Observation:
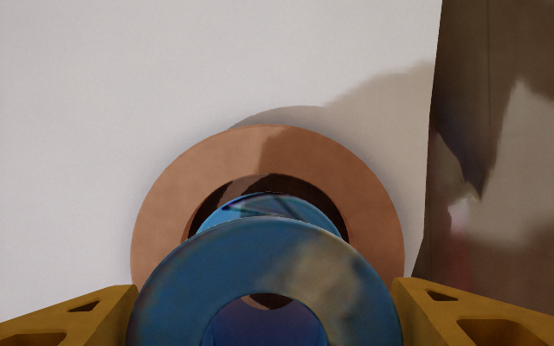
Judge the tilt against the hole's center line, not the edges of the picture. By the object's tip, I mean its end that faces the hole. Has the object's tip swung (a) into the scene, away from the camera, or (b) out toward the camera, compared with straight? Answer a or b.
a

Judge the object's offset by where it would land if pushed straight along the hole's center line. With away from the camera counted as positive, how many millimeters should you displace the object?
-3.3 mm

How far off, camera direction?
3.3 mm too far from the camera.

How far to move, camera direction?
3.3 mm toward the camera.
